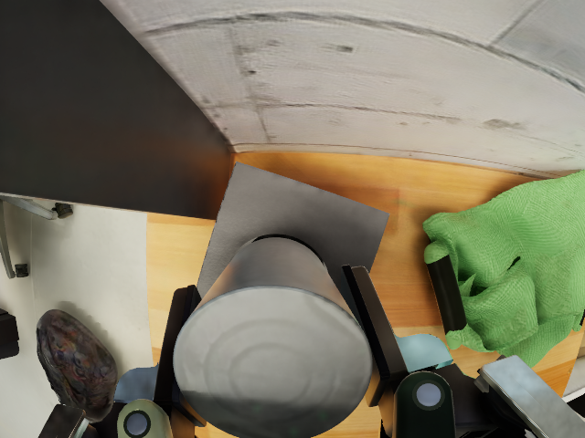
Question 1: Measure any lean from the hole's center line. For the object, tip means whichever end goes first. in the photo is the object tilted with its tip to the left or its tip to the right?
left
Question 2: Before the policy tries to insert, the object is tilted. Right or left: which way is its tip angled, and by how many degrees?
Left, 5 degrees
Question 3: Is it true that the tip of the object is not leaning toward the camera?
No
